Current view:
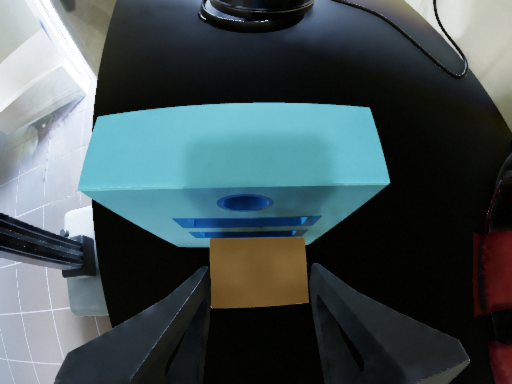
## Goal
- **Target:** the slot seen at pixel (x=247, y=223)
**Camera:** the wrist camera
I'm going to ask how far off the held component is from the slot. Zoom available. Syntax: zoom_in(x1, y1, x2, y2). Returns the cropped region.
zoom_in(140, 160, 360, 380)
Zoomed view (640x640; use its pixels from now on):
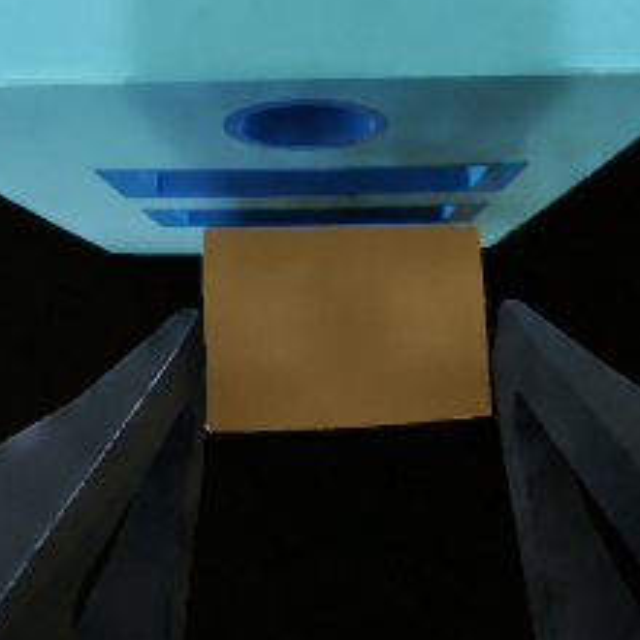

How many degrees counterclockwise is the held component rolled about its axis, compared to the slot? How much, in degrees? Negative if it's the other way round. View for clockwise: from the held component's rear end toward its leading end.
-8

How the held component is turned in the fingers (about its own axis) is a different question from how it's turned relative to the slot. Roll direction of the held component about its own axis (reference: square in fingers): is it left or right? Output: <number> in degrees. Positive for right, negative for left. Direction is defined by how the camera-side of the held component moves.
9

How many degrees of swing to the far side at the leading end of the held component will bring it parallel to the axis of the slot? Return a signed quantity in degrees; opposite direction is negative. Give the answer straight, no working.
1

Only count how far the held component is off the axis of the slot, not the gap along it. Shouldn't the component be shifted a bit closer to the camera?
Yes

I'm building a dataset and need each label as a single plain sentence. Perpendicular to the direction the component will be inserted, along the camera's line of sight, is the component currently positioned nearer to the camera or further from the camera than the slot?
It is positioned further from the camera.

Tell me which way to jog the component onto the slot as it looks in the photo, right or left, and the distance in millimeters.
Left, 4 millimeters

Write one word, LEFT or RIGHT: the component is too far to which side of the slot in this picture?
RIGHT
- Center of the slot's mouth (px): (312, 183)
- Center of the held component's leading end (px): (340, 232)
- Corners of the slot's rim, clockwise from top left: (133, 172), (489, 165), (469, 190), (158, 195)
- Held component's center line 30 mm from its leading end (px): (346, 401)
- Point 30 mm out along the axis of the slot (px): (315, 385)
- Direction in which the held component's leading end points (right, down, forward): [-0.04, -0.94, 0.34]
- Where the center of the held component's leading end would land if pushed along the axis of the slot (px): (339, 210)
